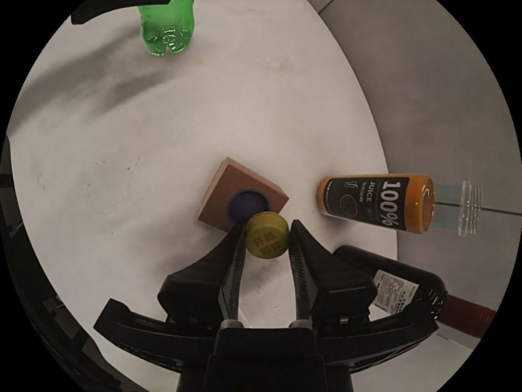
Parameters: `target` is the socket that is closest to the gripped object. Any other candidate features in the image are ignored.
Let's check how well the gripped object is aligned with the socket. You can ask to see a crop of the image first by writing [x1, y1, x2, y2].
[210, 150, 320, 260]
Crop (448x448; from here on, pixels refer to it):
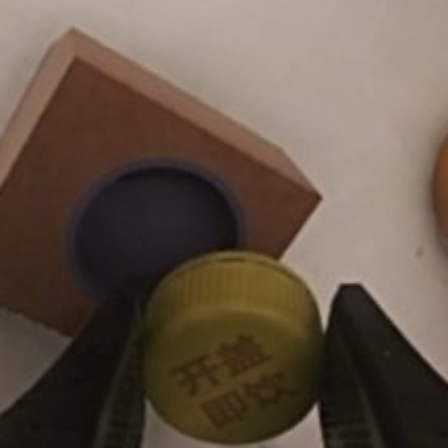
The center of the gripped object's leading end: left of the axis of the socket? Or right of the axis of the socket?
Right
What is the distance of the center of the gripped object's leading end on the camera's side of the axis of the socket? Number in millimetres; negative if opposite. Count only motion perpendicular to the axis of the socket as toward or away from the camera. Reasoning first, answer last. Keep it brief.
Leading end at (232,326), socket at (157,244)
Gap along the axis ≈ 18.8 mm
Pushed straight in, it lands at (211,274)
Its miss has a component of 46.6 px away from the camera
Scale that way ≈ 4.5 px/mm
Offset = 46.6 / 4.5 = 10.4 mm
=> -10.4
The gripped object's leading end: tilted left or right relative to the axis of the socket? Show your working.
Leading end at (232,326)
10 mm back along its center line: (233,361)
If it were straight, that would be at (246,360)
The difference has a component of 13.0 px left
At about 6.11 px/mm, that's 13.0 / 6.11 = 2.1 mm
Its back end leans asin(2.1 / 10) = 12° that way, so its leading end points right
=> Right
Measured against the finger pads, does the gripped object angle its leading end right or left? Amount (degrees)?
0°
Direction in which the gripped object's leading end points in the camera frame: [0.02, -0.41, 0.91]
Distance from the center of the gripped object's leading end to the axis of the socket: 13.0 mm
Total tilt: 13°
